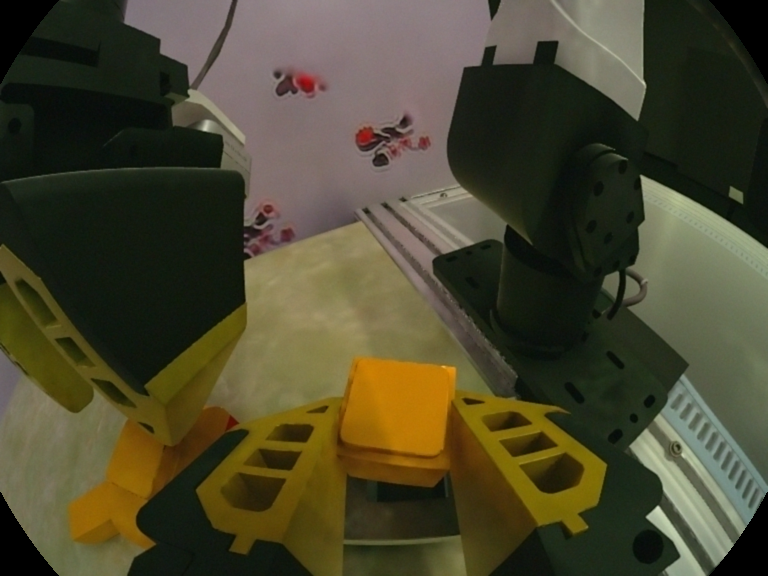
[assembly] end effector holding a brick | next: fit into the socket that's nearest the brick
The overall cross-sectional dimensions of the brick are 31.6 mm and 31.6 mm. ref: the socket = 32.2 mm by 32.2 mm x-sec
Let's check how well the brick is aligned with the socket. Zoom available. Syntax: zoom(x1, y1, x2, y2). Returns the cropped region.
zoom(290, 350, 490, 550)
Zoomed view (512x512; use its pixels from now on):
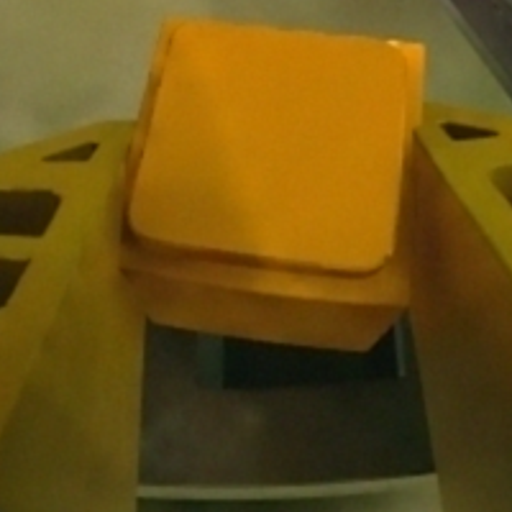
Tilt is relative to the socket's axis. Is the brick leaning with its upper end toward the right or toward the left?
Its upper end is leaning toward the right.
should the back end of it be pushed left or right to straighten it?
left
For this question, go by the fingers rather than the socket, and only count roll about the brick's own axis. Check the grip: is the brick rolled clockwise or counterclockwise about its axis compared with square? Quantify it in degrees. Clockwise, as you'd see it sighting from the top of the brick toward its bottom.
Clockwise, 11°
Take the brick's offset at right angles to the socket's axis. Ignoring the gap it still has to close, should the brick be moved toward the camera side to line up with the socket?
Yes
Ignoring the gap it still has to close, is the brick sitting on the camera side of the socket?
No
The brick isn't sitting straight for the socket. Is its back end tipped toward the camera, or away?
Toward
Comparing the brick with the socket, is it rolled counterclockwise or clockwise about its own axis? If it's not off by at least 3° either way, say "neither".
Clockwise
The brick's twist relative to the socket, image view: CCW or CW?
CW
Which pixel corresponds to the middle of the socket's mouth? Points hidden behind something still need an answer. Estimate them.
[296, 293]
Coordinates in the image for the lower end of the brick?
[275, 242]
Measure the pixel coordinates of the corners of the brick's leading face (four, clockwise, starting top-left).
[192, 137], [386, 159], [367, 352], [152, 322]
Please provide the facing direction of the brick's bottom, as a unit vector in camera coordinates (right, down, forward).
[0.04, 0.71, 0.71]
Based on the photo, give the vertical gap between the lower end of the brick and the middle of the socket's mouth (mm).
12.0 mm
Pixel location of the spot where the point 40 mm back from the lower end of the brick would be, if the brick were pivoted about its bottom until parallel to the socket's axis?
[233, 111]
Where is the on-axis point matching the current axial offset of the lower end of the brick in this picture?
[289, 270]
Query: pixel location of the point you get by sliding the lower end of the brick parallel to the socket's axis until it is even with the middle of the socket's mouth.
[283, 267]
